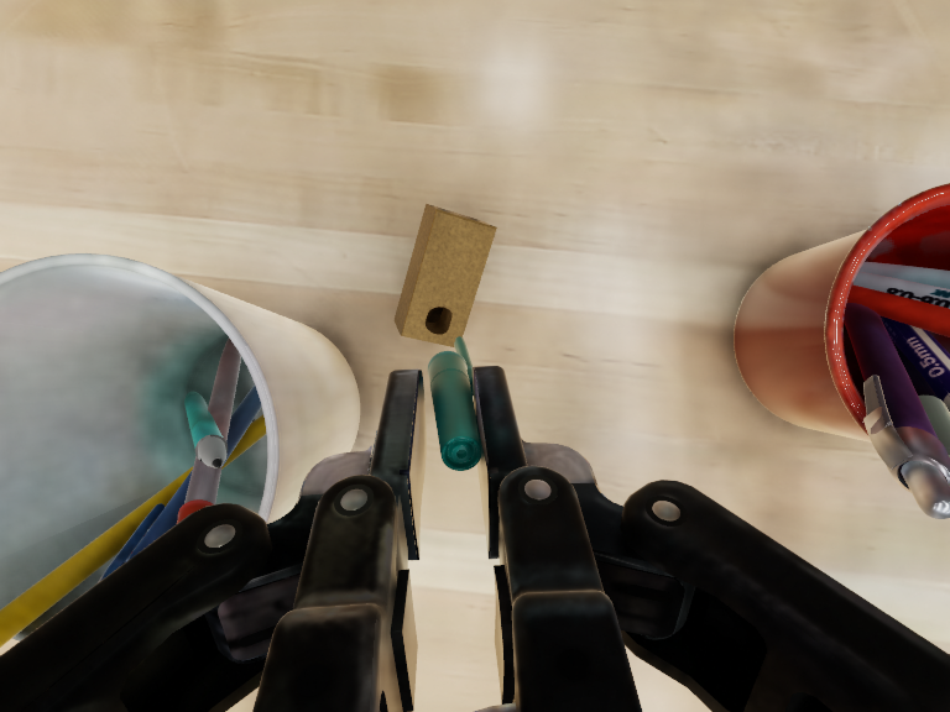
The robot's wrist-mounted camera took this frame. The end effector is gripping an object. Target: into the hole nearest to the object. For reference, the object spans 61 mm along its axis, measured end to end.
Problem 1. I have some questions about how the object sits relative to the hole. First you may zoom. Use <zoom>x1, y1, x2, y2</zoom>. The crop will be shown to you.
<zoom>370, 240, 530, 400</zoom>
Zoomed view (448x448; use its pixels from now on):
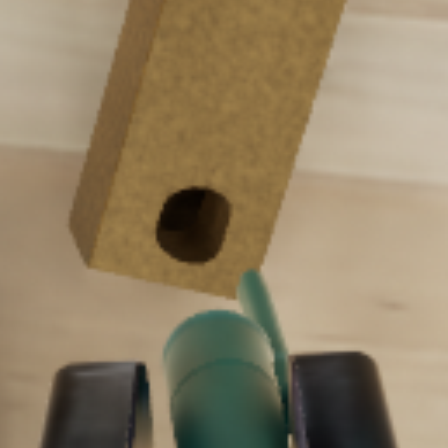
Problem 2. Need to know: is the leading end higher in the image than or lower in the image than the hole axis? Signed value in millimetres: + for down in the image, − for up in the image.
-4
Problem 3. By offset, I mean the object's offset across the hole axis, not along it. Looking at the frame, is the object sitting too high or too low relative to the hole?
Too high
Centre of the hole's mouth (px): (193, 224)
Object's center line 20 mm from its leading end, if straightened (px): (301, 351)
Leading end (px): (249, 281)
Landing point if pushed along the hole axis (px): (187, 196)
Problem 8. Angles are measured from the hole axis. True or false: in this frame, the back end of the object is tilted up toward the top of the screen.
False
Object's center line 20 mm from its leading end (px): (266, 360)
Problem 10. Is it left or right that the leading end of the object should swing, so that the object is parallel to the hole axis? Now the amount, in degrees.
9 degrees left
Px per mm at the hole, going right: 8.0
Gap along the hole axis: 33 mm
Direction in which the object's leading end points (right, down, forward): [-0.10, -0.38, 0.92]
